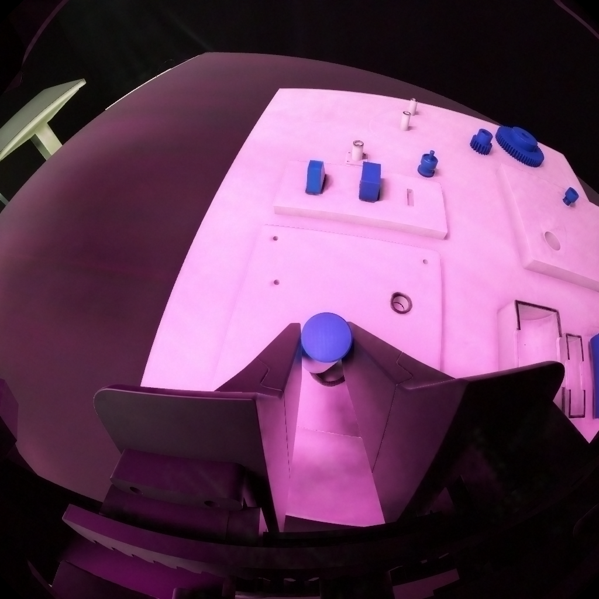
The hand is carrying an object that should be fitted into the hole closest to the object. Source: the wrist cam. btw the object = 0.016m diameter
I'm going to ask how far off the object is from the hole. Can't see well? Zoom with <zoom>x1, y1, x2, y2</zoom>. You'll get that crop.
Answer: <zoom>270, 280, 380, 390</zoom>
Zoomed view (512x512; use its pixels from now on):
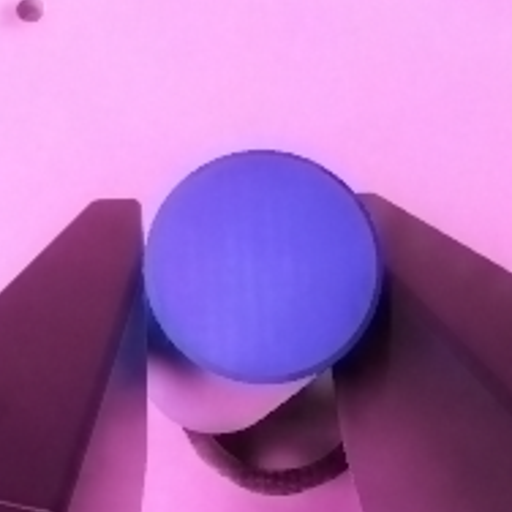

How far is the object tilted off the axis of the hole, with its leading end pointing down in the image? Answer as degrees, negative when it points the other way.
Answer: -5

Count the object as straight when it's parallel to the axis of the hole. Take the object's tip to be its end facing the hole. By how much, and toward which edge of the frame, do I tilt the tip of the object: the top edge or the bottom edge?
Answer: 5° toward the bottom edge

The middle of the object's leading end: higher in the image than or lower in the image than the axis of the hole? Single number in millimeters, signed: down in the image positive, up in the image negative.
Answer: -3

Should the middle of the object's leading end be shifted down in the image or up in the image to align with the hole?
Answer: down

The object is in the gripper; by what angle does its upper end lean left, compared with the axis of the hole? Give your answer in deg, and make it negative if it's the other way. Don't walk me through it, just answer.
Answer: -4

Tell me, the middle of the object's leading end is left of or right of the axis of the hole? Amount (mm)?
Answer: 7 mm left

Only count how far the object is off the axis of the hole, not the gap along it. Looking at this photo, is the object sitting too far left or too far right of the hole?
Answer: It's sitting too far left.
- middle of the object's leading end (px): (214, 356)
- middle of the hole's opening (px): (279, 388)
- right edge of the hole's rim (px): (361, 385)
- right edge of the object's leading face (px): (292, 355)
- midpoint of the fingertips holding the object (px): (220, 255)
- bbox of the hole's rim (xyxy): [196, 309, 361, 469]
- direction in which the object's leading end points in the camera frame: [-0.01, 0.32, 0.95]

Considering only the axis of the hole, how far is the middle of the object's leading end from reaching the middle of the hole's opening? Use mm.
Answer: Unclear from nearly end-on: probably 0 to 12 mm. A side view would settle it.
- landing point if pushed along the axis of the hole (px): (214, 360)
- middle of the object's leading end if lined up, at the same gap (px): (280, 384)
